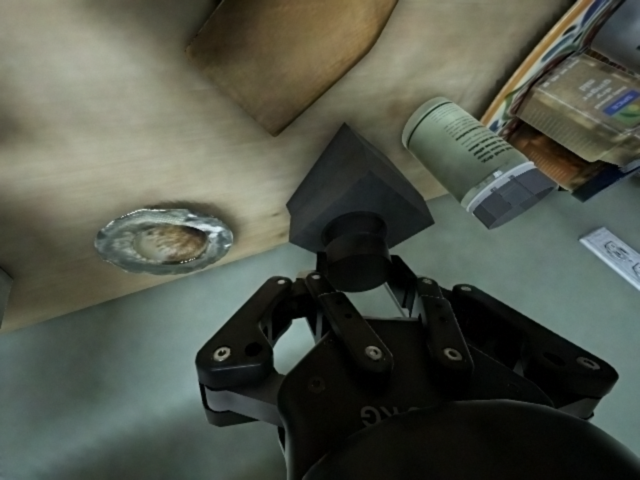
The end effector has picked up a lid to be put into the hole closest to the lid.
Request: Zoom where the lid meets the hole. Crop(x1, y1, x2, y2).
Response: crop(290, 190, 410, 310)
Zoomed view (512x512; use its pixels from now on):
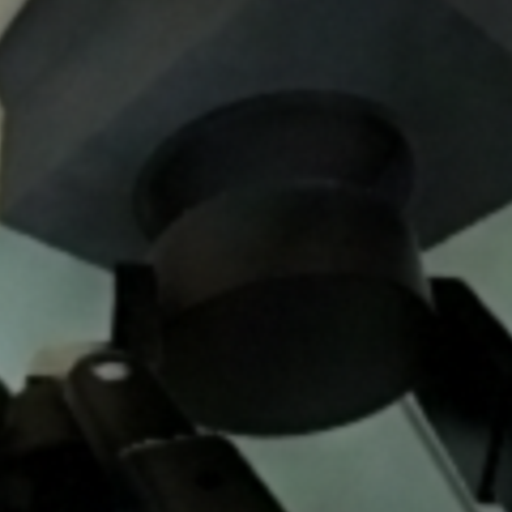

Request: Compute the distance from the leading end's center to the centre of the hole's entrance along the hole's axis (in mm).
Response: 18 mm

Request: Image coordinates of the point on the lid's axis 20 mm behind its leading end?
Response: (293, 366)

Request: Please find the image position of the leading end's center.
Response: (277, 273)

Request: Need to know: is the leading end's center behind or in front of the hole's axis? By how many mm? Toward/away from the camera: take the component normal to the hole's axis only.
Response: In front, 1 mm

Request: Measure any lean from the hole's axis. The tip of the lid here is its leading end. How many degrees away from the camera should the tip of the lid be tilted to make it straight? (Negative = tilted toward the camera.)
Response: -5°

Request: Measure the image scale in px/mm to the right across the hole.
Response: 5.2

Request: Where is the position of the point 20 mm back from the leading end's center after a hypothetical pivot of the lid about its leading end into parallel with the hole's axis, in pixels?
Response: (291, 372)

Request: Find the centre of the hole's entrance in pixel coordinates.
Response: (278, 195)

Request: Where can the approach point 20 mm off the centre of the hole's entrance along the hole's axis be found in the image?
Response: (291, 281)

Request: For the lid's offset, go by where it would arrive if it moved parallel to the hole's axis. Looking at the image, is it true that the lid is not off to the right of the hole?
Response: Yes

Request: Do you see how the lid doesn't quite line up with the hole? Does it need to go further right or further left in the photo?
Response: It needs to go further right.

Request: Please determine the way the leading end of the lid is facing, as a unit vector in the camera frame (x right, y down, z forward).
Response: [-0.03, -0.73, 0.68]

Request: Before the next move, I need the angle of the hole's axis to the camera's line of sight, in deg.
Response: 52 deg

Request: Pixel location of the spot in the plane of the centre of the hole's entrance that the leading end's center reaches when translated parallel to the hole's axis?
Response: (266, 195)
